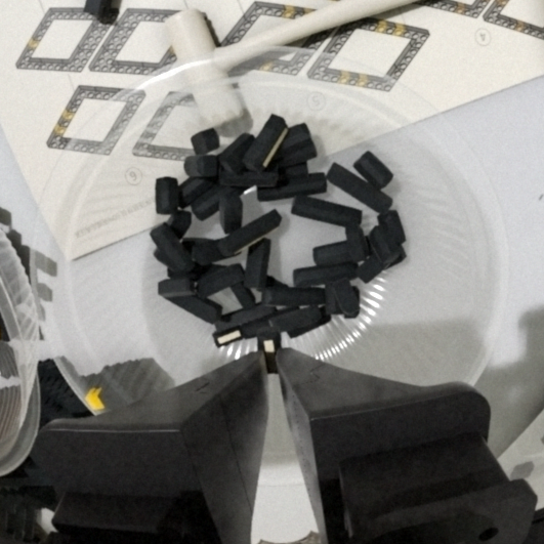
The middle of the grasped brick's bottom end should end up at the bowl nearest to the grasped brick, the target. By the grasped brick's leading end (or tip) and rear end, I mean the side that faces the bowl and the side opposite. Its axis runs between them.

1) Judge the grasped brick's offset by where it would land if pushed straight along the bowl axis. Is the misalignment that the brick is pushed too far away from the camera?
Yes
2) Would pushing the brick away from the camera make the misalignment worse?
Yes
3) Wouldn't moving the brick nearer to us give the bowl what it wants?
Yes
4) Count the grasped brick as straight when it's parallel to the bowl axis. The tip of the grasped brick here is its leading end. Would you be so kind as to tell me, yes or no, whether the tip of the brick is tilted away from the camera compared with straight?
Yes
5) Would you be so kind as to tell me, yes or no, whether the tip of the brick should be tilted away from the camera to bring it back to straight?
No
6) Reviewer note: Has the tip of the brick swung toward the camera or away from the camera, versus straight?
The tip has swung 11.0° away from the camera.
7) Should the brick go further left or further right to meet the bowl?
left
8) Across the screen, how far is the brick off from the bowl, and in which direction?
1.2 mm to the right
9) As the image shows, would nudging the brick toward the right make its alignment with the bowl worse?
Yes
